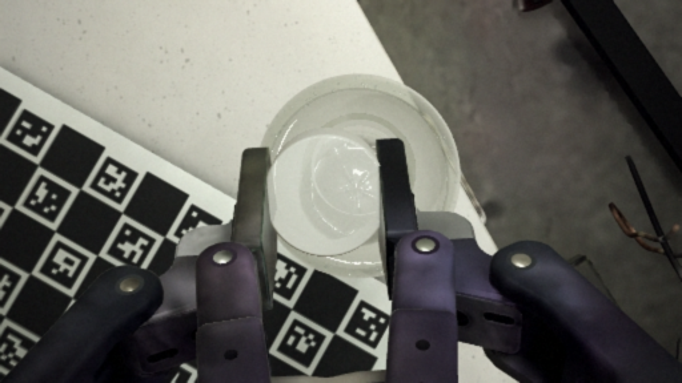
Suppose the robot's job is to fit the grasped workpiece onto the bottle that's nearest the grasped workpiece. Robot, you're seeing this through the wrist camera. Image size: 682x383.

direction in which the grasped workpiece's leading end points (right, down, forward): [-0.01, -0.18, 0.98]

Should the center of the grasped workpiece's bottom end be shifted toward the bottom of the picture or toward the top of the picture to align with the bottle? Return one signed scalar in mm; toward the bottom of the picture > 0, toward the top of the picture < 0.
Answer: -4.7

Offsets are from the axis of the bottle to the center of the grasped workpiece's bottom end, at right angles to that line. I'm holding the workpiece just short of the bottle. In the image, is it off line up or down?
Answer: down
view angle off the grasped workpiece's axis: 10°
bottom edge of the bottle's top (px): [358, 227]
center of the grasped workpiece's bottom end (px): [326, 184]
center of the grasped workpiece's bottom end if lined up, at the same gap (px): [359, 165]

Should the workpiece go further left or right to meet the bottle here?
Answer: right

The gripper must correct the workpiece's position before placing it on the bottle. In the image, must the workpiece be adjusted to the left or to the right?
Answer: To the right

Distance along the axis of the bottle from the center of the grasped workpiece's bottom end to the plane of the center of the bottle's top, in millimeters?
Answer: Can't tell exactly from nearly end-on: about 5 to 29 mm. A side view would help.
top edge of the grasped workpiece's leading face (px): [326, 127]
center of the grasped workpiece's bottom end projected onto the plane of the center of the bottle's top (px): [329, 186]
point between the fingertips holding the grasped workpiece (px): [326, 174]

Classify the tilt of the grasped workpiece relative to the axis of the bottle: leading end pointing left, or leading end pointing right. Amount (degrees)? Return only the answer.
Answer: left, 1°
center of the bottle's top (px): [358, 169]

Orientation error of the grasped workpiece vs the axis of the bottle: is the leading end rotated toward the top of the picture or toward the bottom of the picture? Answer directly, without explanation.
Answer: up

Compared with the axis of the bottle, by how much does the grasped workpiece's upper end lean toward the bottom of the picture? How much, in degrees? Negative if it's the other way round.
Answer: 11
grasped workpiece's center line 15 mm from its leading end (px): [326, 194]
